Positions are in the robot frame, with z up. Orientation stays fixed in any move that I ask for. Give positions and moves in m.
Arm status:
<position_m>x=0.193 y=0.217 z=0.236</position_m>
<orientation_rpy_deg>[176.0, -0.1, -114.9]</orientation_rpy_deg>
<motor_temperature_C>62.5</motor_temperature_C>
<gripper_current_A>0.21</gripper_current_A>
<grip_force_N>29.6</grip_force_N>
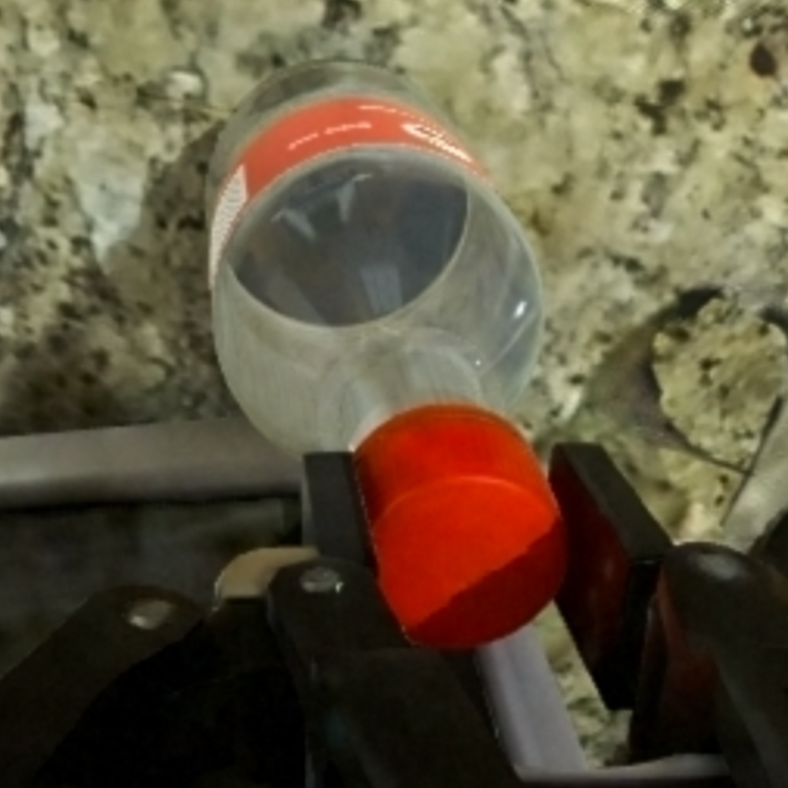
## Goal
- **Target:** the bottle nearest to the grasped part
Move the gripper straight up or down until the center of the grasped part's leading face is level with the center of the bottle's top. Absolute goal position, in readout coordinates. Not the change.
x=0.193 y=0.217 z=0.201
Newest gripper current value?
0.21 A
